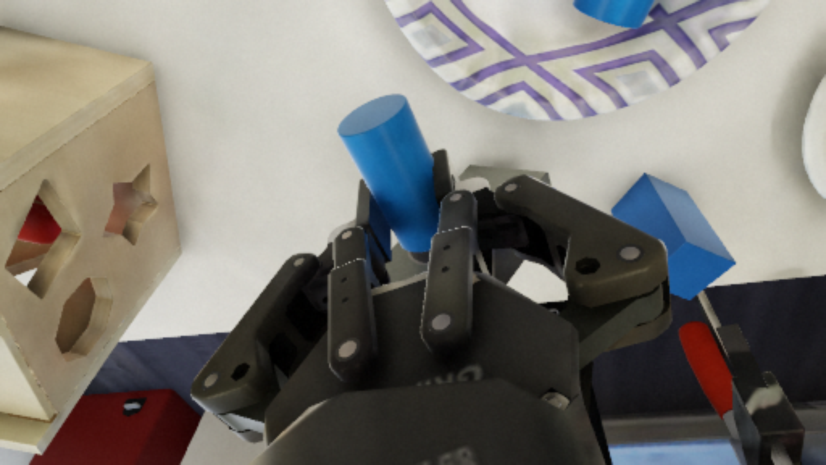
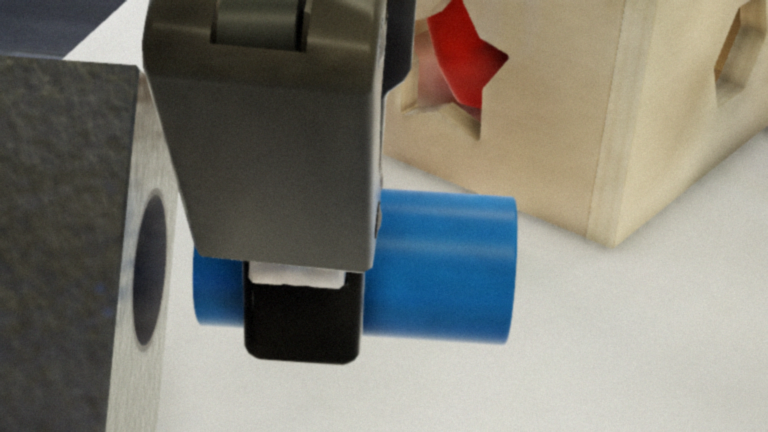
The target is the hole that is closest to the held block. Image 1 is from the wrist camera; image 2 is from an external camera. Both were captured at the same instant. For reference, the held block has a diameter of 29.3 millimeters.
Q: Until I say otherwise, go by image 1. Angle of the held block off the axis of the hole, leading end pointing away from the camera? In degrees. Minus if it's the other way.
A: 0

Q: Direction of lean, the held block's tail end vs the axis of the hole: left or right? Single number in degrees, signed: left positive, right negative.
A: +1

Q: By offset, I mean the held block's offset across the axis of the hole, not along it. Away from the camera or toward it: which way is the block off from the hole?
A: toward

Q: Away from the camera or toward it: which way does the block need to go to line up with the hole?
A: away
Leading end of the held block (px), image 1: (429, 229)
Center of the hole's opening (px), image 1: (439, 240)
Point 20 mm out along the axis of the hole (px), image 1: (423, 207)
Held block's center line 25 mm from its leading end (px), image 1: (407, 186)
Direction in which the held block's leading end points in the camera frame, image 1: [0.39, 0.73, 0.57]
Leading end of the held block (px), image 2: (205, 251)
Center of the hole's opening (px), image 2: (150, 270)
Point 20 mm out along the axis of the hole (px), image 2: (250, 277)
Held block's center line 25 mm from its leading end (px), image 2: (331, 259)
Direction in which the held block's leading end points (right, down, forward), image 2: [-1.00, -0.06, 0.02]
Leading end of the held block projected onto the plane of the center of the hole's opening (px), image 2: (150, 247)
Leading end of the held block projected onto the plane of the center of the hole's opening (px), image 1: (437, 247)

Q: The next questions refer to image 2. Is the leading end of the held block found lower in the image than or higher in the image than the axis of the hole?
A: Higher

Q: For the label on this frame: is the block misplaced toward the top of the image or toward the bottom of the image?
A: Top
